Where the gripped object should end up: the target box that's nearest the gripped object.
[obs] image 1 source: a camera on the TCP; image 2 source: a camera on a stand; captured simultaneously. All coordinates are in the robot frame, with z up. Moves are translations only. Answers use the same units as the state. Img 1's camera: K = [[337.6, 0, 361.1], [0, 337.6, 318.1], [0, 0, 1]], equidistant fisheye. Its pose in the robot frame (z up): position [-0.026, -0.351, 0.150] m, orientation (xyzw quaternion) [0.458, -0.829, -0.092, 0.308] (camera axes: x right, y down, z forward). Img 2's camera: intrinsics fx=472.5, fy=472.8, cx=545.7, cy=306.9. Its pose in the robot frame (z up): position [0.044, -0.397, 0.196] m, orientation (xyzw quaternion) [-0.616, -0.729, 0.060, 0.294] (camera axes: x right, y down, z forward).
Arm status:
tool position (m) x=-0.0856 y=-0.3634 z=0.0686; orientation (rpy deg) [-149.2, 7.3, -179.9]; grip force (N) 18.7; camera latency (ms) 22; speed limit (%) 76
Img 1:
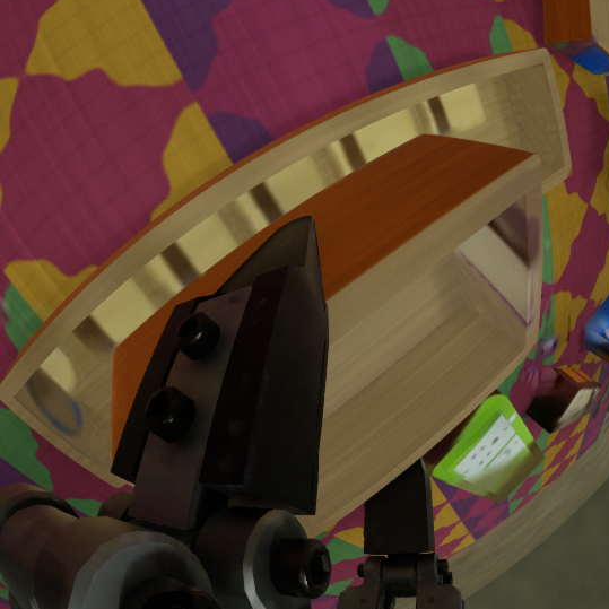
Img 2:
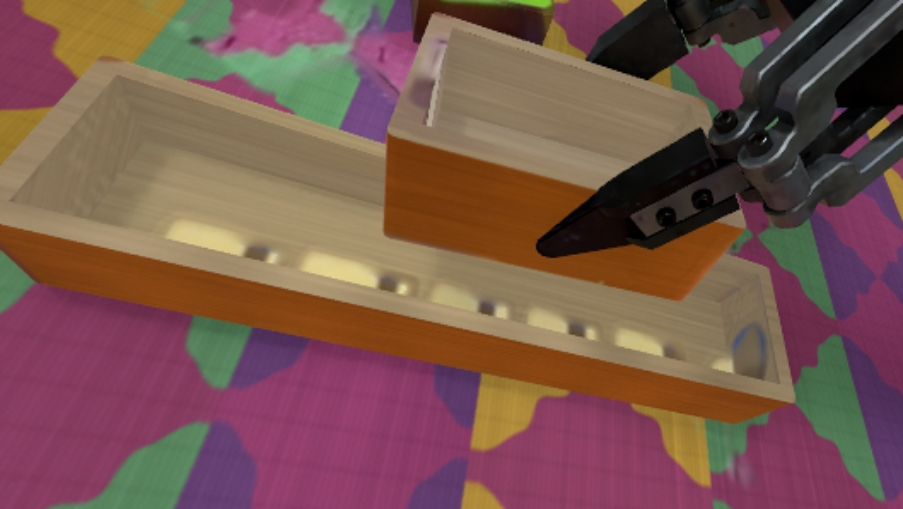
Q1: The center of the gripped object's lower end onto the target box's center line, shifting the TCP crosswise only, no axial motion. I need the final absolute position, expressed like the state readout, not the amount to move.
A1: x=-0.0725 y=-0.3785 z=0.0686
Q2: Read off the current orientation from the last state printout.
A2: [-149.2, 7.3, -179.9]
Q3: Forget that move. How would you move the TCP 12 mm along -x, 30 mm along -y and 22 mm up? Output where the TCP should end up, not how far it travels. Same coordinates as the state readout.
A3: x=-0.0976 y=-0.3934 z=0.0906
